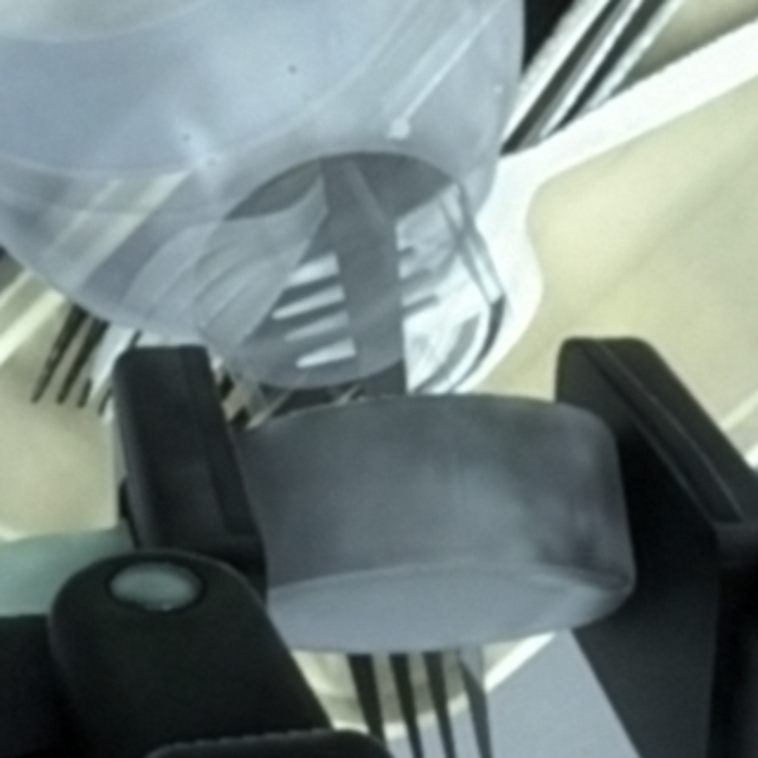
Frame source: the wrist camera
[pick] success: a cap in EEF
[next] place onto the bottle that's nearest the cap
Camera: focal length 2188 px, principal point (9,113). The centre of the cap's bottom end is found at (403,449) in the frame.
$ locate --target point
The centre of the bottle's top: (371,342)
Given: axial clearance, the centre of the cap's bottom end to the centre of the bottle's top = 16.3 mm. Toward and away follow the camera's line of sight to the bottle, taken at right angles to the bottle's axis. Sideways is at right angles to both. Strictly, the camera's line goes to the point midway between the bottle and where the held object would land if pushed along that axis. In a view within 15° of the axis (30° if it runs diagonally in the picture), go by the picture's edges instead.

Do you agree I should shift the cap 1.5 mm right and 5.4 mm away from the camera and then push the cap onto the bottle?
No. Swing the cap's rear end 20° right and 25° toward the camera, pivoting on its leading end. Then make that move, and guide it straight on.
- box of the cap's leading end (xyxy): [198, 386, 612, 501]
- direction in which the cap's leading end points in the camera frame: [-0.03, -0.91, 0.42]
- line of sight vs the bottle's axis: 46°
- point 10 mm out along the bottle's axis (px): (415,426)
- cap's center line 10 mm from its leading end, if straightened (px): (453,548)
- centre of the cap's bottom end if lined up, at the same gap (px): (444,484)
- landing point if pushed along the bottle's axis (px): (332,307)
